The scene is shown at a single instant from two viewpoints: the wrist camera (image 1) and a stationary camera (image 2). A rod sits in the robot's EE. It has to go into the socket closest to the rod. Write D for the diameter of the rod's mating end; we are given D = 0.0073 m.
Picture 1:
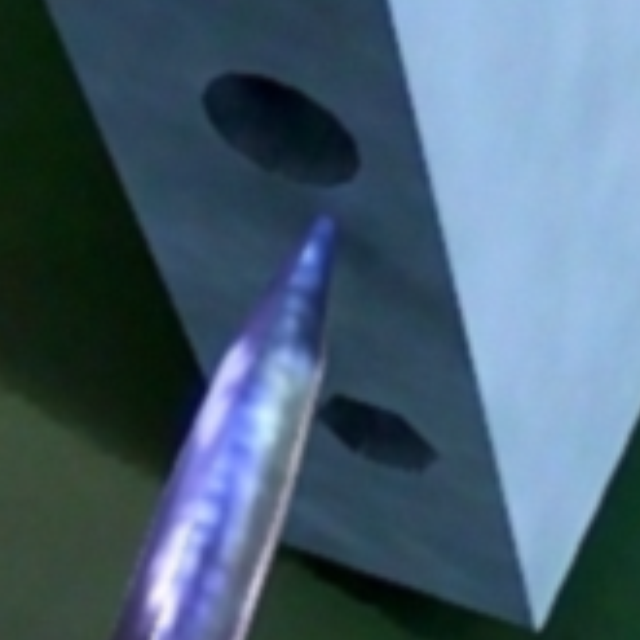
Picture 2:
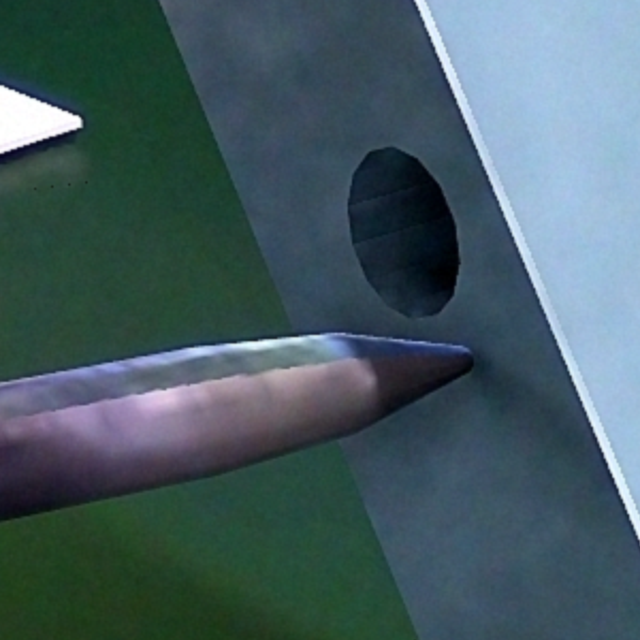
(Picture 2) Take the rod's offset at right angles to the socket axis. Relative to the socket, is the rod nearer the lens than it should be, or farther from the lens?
Nearer
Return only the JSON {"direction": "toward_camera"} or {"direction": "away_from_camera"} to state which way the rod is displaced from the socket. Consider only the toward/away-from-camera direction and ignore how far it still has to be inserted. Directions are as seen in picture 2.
{"direction": "toward_camera"}
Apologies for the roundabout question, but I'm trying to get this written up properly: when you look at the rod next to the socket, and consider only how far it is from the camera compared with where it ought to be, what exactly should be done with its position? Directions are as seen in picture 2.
Move it farther from the camera
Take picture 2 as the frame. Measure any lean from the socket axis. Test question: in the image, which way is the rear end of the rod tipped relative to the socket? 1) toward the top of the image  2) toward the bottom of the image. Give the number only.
1
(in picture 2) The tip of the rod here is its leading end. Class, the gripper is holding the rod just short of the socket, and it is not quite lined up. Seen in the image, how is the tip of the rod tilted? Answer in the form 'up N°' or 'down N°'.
down 5°
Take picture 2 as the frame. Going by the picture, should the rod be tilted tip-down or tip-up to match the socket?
tip-up
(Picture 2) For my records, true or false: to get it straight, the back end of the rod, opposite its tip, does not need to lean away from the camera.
False
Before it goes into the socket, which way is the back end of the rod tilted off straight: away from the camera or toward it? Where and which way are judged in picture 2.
The back end is tilted 9° toward the camera.
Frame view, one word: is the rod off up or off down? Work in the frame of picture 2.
down
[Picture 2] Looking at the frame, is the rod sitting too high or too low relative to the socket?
Too low
